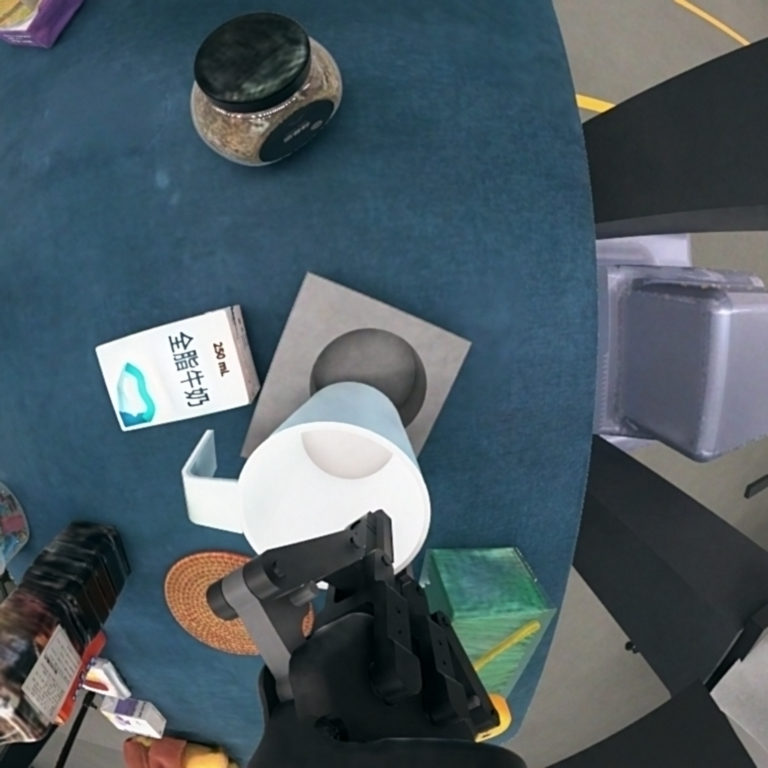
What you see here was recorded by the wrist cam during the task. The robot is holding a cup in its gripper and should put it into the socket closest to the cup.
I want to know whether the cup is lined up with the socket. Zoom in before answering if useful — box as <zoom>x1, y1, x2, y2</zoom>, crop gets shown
<zoom>170, 250, 500, 580</zoom>
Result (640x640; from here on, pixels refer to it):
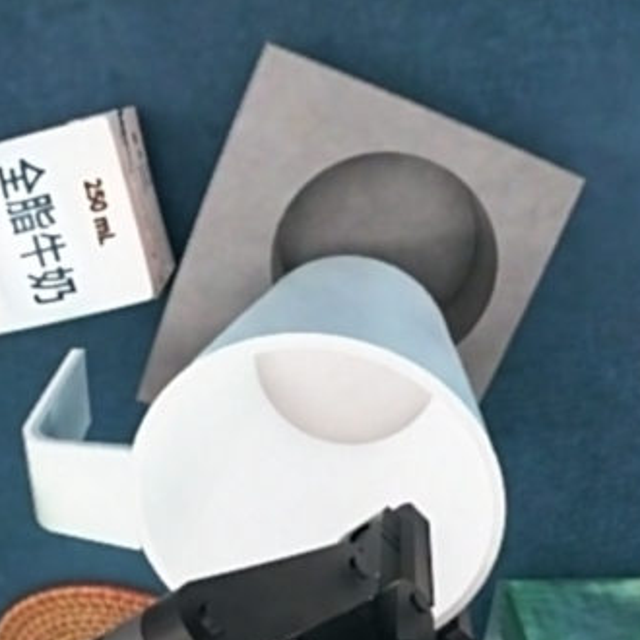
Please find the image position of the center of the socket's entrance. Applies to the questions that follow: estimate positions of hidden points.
[385, 266]
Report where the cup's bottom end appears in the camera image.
[348, 355]
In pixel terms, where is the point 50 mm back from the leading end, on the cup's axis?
[334, 416]
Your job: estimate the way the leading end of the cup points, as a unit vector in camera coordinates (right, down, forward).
[-0.01, -0.21, 0.98]
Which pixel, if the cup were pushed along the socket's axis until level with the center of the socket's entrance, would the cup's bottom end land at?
[348, 350]
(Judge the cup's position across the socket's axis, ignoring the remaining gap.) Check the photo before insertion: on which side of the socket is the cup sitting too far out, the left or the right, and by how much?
The left, 17 mm
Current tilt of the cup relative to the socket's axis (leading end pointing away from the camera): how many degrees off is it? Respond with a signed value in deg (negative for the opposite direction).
+4
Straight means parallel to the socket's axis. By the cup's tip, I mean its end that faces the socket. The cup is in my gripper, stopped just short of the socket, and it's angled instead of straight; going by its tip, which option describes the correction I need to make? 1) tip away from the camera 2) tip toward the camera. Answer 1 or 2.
2
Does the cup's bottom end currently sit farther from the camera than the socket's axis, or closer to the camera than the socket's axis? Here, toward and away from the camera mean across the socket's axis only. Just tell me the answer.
Farther
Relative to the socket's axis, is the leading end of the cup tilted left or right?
Right
